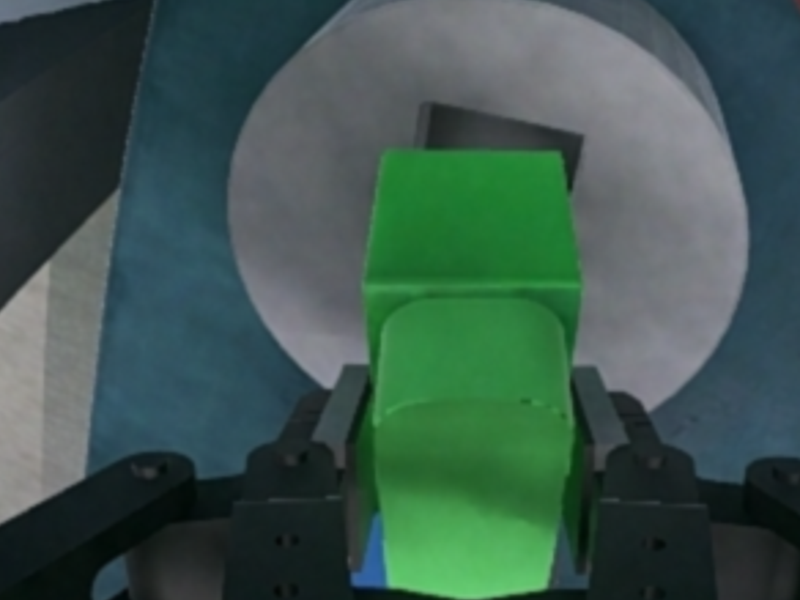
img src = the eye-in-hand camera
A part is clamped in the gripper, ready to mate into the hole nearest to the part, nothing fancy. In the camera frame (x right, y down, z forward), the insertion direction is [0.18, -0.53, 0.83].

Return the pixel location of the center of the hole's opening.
[478, 257]
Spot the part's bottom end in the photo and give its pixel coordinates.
[469, 284]
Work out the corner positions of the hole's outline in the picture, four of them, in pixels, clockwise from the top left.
[419, 99], [591, 135], [526, 389], [384, 357]
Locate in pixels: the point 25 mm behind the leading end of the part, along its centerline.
[470, 376]
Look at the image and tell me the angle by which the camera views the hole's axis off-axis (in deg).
33°
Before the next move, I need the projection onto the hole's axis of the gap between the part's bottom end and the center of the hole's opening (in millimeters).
12.7 mm
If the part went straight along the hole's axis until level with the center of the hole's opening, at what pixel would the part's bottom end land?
[478, 251]
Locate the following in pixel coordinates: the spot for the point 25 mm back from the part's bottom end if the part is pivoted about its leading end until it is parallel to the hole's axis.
[448, 362]
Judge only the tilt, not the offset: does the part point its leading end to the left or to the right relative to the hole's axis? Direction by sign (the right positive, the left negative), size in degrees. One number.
-10
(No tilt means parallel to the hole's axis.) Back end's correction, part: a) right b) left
b
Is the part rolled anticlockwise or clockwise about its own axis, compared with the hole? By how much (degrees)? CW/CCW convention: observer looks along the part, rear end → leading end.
anticlockwise, 8°
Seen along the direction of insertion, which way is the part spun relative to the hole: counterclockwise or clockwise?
It's spun counterclockwise.
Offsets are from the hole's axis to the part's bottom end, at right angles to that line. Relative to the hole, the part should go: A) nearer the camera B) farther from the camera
B
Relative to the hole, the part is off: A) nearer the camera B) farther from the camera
A
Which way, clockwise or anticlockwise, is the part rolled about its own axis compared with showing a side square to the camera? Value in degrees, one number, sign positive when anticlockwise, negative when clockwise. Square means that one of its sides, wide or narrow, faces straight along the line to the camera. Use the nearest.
-1
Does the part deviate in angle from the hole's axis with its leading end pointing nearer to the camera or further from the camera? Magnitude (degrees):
nearer, 5°
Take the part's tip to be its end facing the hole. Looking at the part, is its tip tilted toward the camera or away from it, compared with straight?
toward
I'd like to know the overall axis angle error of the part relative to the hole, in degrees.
11°
